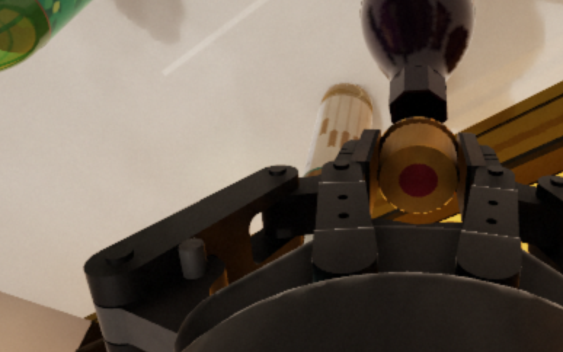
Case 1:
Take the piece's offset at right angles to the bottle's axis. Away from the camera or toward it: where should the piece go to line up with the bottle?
Toward it

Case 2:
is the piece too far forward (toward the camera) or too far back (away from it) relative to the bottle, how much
too far back, 3.9 mm

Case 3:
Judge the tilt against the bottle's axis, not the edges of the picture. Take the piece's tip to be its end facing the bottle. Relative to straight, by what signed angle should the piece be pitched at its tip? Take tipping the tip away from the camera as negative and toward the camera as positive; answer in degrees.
+20°

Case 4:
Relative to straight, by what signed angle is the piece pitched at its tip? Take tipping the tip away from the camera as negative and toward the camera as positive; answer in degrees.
-20°
